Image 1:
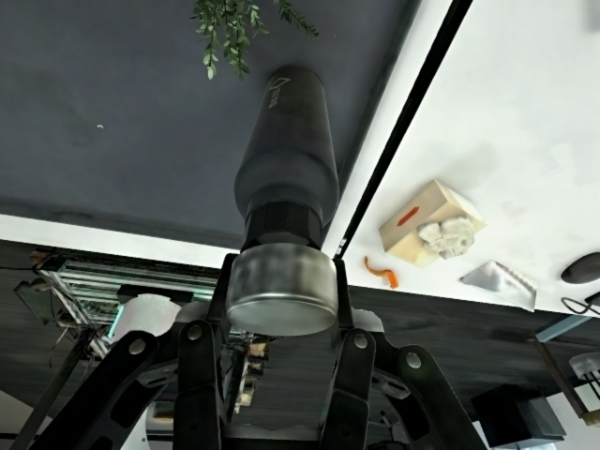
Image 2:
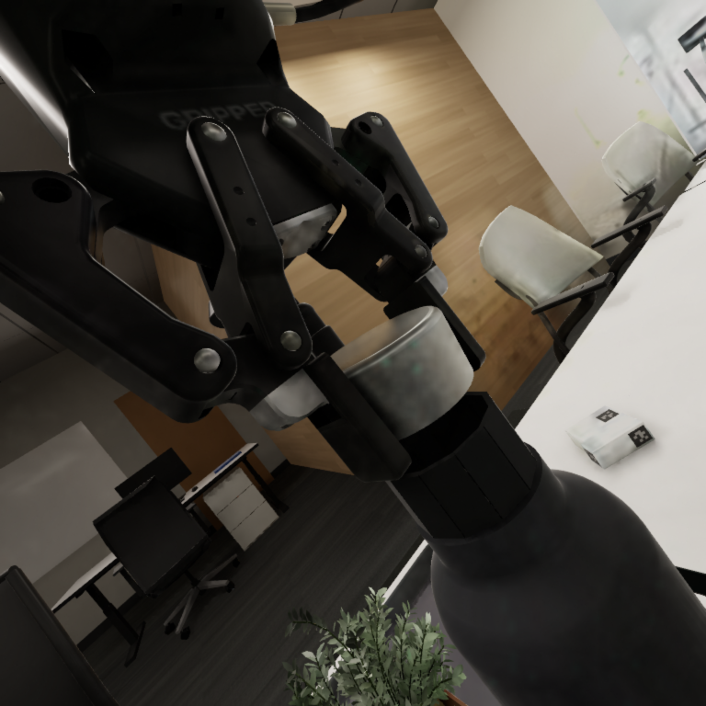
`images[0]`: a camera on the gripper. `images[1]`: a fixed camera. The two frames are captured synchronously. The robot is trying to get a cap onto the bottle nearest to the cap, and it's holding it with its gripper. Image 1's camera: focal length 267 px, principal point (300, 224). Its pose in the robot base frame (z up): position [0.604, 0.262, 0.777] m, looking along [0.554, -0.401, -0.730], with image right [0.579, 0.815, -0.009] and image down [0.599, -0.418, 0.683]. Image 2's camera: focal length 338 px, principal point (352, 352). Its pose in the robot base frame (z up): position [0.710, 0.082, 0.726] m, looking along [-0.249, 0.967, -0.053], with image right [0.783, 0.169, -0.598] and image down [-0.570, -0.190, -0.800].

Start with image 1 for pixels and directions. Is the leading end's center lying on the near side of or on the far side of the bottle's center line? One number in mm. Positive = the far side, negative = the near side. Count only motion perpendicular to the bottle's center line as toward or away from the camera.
-5.3
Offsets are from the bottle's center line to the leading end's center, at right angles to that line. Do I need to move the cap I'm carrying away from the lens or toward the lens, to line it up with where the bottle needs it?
I need to move it away from the lens.
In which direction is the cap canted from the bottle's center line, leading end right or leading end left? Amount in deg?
1° left
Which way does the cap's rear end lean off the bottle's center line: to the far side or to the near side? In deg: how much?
9° to the far side
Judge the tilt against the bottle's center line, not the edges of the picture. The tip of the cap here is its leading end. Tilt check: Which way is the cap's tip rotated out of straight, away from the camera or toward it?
The tip is rotated 9° toward the camera.
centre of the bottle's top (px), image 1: (281, 258)
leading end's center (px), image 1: (284, 271)
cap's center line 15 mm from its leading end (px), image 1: (283, 300)
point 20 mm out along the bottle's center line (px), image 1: (278, 290)
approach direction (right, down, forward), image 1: [0.01, -0.68, 0.73]
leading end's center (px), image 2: (403, 401)
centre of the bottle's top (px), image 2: (432, 431)
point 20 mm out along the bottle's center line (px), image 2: (396, 383)
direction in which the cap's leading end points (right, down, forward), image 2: [0.51, 0.85, 0.16]
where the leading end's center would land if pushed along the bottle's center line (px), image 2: (424, 429)
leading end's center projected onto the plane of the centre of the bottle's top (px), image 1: (285, 252)
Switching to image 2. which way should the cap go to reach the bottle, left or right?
right
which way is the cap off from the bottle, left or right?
left
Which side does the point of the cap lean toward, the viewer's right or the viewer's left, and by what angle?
The viewer's left, 6°
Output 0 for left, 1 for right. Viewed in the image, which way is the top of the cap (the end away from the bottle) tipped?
1
